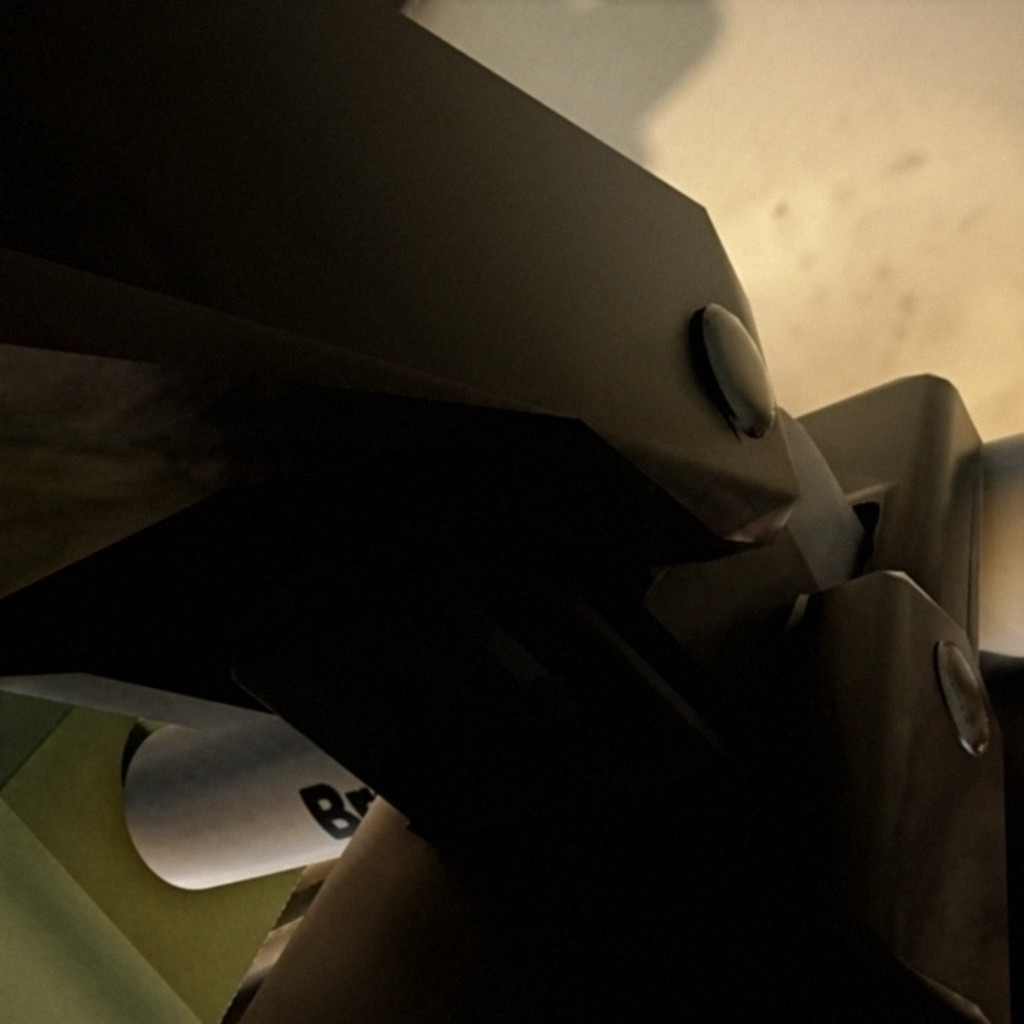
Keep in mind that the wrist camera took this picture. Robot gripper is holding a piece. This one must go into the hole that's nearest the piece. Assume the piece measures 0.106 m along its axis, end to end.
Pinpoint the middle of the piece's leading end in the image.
(191, 804)
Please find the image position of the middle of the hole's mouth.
(187, 779)
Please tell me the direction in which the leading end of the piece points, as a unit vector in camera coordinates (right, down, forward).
[-0.80, 0.33, 0.50]
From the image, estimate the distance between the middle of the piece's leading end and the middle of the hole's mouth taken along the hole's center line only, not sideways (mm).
8.3 mm
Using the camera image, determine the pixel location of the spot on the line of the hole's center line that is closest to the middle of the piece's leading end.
(237, 764)
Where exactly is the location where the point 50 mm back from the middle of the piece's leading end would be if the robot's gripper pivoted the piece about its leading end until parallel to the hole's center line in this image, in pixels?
(578, 689)
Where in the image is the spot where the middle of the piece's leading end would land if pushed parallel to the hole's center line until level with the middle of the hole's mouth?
(140, 819)
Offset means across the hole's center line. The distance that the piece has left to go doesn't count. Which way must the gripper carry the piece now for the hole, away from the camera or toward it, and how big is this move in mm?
Away from the camera, 8.1 mm.
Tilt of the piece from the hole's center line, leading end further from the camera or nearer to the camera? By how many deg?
Further, 1 deg
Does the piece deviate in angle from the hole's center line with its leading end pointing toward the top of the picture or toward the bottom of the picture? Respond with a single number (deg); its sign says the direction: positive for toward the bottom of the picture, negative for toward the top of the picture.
0
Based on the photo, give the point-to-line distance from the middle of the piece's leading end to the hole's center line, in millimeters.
8.6 mm
